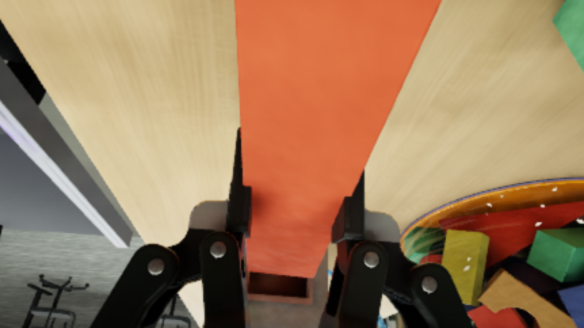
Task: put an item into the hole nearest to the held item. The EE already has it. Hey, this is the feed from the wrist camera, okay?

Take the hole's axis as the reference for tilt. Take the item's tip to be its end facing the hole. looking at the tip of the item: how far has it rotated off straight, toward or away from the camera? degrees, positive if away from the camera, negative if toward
-3°
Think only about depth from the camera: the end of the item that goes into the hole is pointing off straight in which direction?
Toward the camera
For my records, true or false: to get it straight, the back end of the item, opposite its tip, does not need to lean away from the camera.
True
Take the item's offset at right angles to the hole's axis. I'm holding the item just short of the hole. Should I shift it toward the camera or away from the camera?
I should shift it toward the camera.
